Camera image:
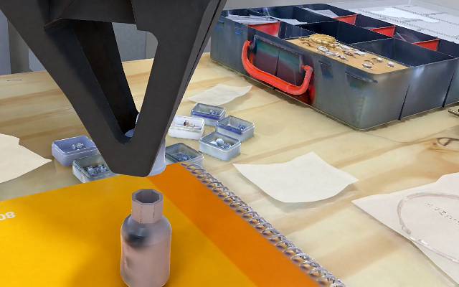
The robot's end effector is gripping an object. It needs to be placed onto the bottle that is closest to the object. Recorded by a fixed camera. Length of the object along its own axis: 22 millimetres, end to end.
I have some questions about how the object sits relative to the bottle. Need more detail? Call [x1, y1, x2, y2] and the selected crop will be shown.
[90, 130, 190, 230]
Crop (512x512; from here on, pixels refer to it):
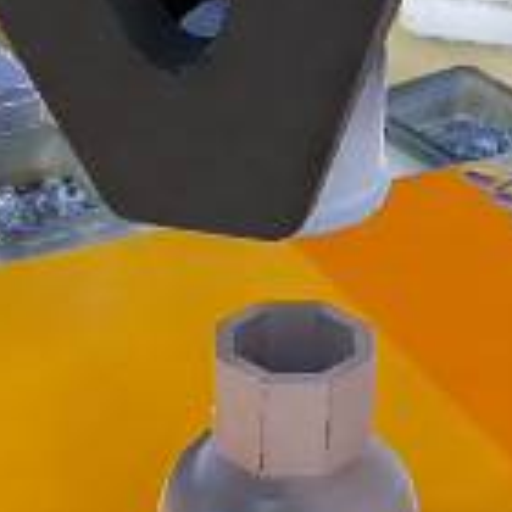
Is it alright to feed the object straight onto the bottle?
Not yet. Move the object 2.0 mm right and 2.4 mm closer to the camera. Then slide it straight on.
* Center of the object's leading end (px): [274, 185]
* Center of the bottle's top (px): [295, 340]
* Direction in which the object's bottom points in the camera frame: [-0.10, 0.90, 0.43]
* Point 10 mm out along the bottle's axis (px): [300, 226]
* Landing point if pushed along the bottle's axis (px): [268, 323]
